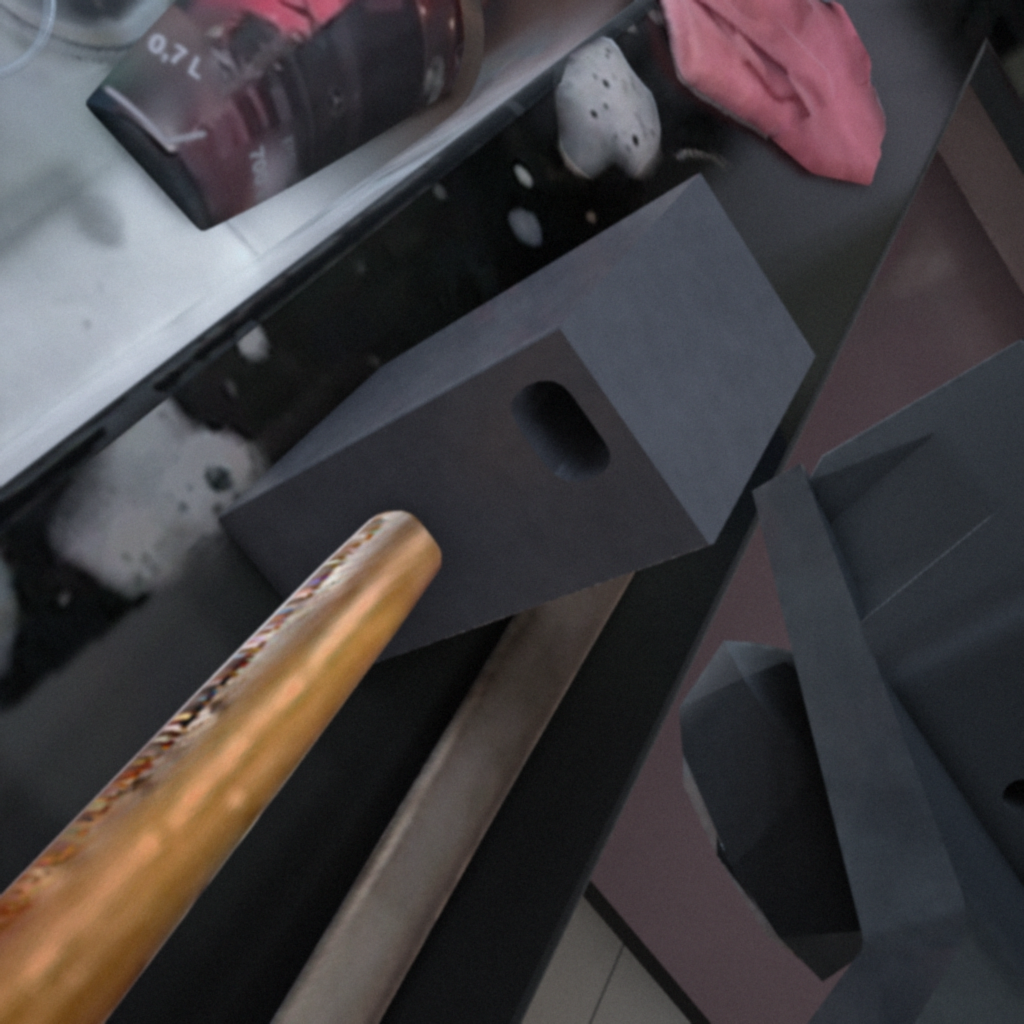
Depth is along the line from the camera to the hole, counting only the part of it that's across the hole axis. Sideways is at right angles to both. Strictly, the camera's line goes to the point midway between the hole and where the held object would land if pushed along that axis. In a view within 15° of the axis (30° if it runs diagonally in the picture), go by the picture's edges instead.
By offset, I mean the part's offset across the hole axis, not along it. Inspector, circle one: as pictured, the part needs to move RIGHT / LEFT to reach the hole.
Right
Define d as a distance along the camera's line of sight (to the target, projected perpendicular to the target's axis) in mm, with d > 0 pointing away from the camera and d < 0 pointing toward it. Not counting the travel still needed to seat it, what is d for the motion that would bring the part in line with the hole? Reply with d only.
-22.9
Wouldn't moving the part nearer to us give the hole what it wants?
Yes
